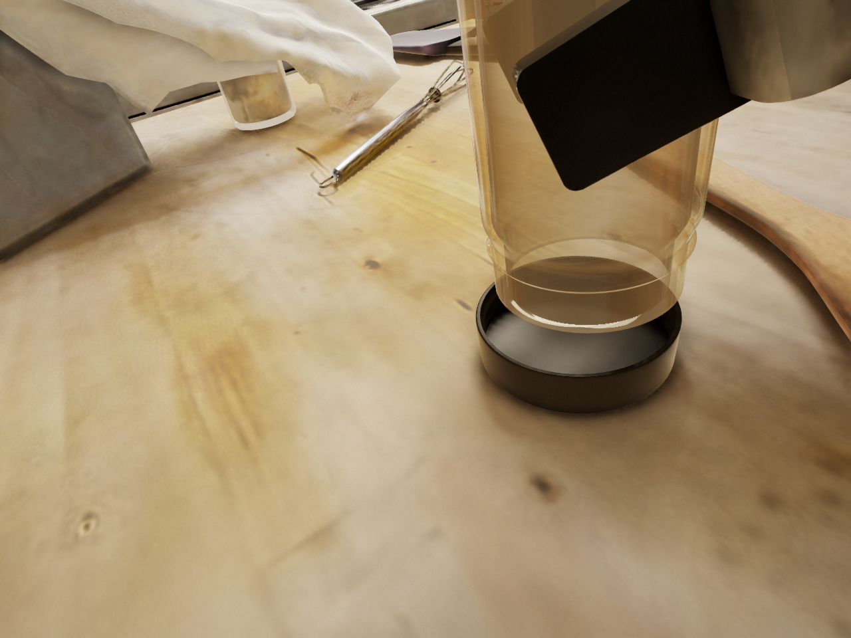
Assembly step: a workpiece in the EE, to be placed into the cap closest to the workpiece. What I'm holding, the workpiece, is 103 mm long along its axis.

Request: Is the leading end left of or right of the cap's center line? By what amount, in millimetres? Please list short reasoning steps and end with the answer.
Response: Leading end at (584, 277), cap at (573, 308)
Gap along the axis ≈ 5.9 mm
Pushed straight in, it lands at (584, 296)
Its miss has a component of 10.7 px right
Scale that way ≈ 4.1 px/mm
Offset = 10.7 / 4.1 = 2.6 mm
Final answer: 2.6 mm right

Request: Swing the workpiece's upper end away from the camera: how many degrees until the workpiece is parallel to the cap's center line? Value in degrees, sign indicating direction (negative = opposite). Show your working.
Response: If it were straight, the workpiece would be seen about 55° from end-on
It's seen about 57° from end-on
Its upper end leans 57 - 55 = 2° away from the camera, so its leading end points towards the camera
Final answer: -2

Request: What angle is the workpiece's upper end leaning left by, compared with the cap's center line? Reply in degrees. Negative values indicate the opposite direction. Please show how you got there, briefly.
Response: Leading end at (584, 277)
20 mm back along its center line: (586, 203)
If it were straight, that would be at (586, 204)
The difference has a component of 0.6 px left
At about 4.62 px/mm, that's 0.6 / 4.62 = 0.1 mm
Its upper end leans asin(0.1 / 20) = 0° that way
Final answer: 0

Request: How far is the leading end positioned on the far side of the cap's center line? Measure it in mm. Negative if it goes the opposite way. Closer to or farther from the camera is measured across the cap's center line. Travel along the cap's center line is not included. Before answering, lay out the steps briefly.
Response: Leading end at (584, 277), cap at (573, 308)
Gap along the axis ≈ 5.9 mm
Pushed straight in, it lands at (584, 296)
Its miss has a component of 11.8 px away from the camera
Scale that way ≈ 2.38 px/mm
Offset = 11.8 / 2.38 = 5.0 mm
Final answer: +5.0

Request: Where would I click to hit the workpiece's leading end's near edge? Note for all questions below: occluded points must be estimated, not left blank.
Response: (584, 333)

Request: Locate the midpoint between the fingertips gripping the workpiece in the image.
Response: (506, 99)

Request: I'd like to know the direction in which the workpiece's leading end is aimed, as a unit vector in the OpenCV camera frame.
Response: [0.17, 0.79, 0.59]

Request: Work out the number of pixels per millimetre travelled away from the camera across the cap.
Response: 2.4

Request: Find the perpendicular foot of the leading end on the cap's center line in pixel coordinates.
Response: (573, 288)
